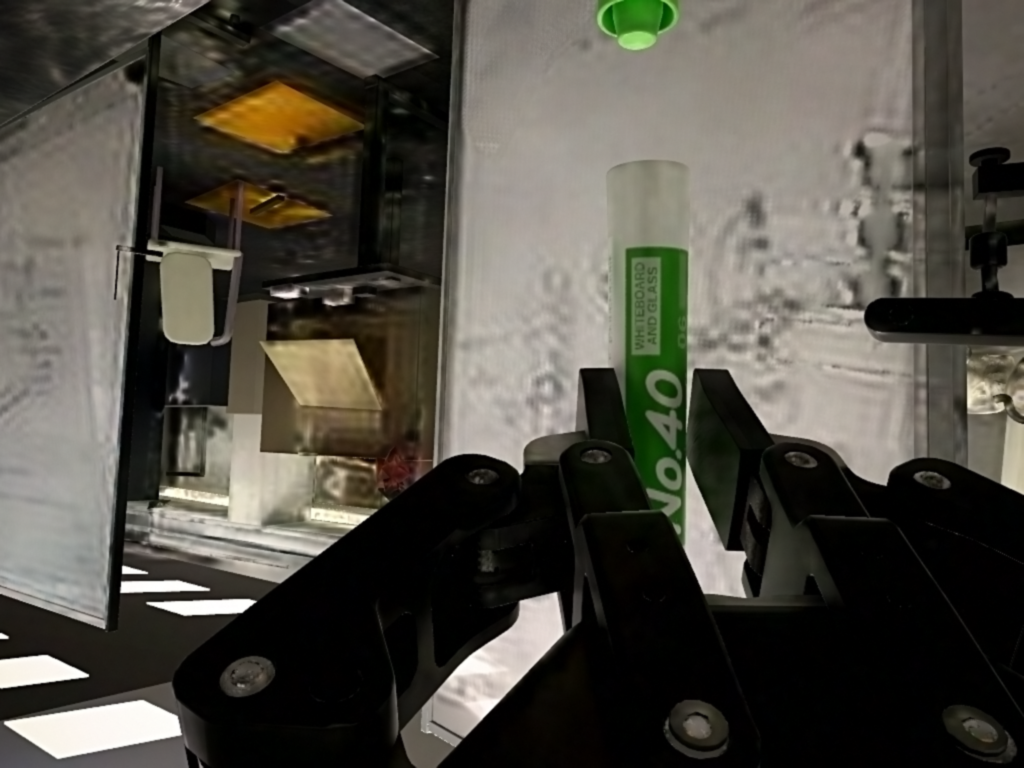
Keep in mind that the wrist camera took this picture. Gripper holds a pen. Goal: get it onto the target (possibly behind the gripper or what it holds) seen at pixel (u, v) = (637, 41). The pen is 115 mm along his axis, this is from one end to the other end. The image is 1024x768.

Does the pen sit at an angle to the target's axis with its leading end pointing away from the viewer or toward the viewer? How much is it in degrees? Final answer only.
4° toward

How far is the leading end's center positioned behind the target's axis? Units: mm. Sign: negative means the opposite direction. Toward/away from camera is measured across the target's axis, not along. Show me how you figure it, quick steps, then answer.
Leading end at (648, 170), target at (637, 41)
Gap along the axis ≈ 32.6 mm
Pushed straight on, it lands at (651, 28)
Its miss has a component of 12.0 px toward the viewer
Scale that way ≈ 2.3 px/mm
Offset = 12.0 / 2.3 = 5.2 mm
Answer: -5.2

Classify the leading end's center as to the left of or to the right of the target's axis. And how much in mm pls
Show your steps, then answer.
Leading end at (648, 170), target at (637, 41)
Gap along the axis ≈ 32.6 mm
Pushed straight on, it lands at (651, 28)
Its miss has a component of 13.9 px to the right
Scale that way ≈ 4.48 px/mm
Offset = 13.9 / 4.48 = 3.1 mm
Answer: 3.1 mm right

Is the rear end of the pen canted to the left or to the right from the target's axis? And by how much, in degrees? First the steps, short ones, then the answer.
Leading end at (648, 170)
50 mm back along its center line: (647, 398)
If it were straight, that would be at (643, 397)
The difference has a component of 3.3 px to the right
At about 4.67 px/mm, that's 3.3 / 4.67 = 0.7 mm
Its rear end leans asin(0.7 / 50) = 1° that way, so its leading end points to the left
Answer: 1° right
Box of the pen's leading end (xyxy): [606, 158, 691, 182]
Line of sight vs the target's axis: 62°
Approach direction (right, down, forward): [0.03, -1.00, 0.08]
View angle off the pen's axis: 74°
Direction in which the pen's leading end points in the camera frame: [0.01, -1.00, 0.01]
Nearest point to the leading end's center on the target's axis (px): (634, 179)
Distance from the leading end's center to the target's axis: 6.1 mm
